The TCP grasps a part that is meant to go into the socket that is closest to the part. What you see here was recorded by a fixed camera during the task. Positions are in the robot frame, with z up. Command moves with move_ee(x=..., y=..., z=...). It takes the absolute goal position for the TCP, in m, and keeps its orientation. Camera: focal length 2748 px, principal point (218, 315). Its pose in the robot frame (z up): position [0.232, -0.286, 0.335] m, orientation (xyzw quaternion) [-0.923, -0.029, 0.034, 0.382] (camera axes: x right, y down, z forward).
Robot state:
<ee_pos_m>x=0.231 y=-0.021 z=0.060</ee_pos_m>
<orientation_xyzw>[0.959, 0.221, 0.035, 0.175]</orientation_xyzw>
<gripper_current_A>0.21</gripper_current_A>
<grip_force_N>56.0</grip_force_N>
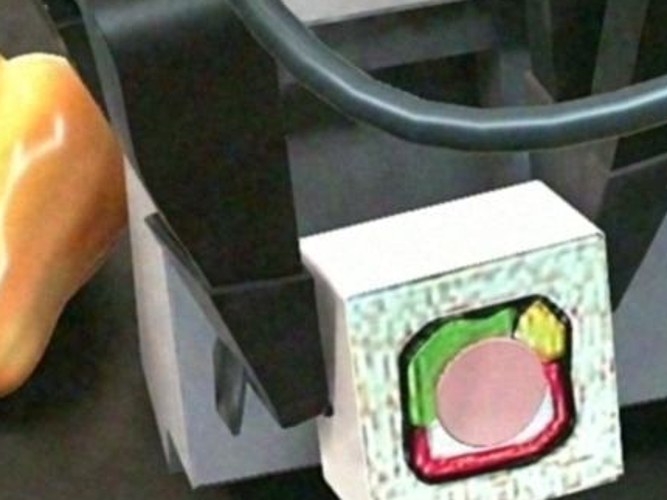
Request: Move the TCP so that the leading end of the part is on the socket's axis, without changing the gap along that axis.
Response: move_ee(x=0.231, y=-0.017, z=0.069)
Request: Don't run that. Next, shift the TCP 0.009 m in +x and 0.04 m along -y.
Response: move_ee(x=0.240, y=-0.061, z=0.060)
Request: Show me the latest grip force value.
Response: 56.0 N
